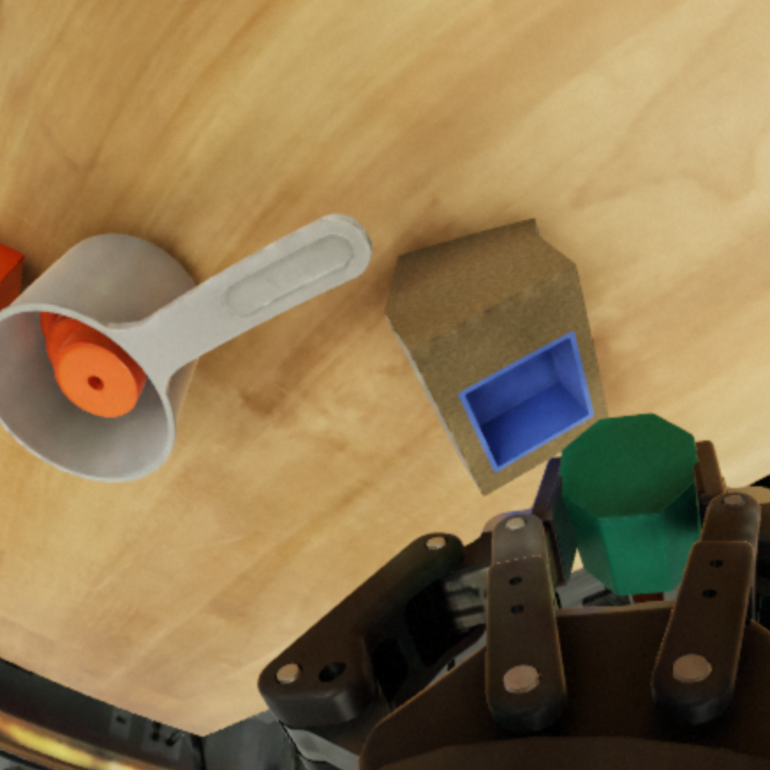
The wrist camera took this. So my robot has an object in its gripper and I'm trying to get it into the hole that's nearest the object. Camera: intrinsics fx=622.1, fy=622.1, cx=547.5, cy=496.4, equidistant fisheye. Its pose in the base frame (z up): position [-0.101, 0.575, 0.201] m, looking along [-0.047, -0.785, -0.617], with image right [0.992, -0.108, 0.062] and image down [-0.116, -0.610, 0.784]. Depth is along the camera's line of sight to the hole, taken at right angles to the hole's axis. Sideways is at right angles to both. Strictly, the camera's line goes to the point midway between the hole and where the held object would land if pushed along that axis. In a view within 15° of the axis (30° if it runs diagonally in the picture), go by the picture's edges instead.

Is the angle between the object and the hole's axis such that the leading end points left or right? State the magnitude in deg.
left, 15 degrees
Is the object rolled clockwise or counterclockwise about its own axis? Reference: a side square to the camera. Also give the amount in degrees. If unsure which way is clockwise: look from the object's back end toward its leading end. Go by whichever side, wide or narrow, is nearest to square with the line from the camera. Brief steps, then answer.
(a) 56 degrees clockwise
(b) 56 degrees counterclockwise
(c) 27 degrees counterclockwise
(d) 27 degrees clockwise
Across its leading end, its midline runs from x=570, y=494 to x=612, y=458
Square to the camera, that would run from x=575, y=501 to x=608, y=451
So it's rolled about 27° clockwise
Final answer: d
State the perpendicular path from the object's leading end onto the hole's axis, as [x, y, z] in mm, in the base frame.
[-0.8, 0.8, 0.4]
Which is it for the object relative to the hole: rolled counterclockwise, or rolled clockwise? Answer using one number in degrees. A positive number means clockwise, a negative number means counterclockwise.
3
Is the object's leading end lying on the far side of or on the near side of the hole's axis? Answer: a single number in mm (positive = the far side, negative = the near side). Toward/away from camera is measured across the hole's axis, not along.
1.1
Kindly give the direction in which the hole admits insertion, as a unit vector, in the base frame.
[-0.42, 0.00, -0.91]
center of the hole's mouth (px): x=532, y=405
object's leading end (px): x=592, y=476
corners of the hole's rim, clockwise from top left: x=464, y=394, x=569, y=337, x=589, y=414, x=497, y=467
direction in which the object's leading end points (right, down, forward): [-0.64, -0.47, 0.61]
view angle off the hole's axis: 47 degrees
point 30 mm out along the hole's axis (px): x=576, y=460
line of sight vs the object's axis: 55 degrees
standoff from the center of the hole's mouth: 37.8 mm
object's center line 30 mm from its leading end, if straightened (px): x=647, y=545
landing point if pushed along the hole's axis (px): x=534, y=405
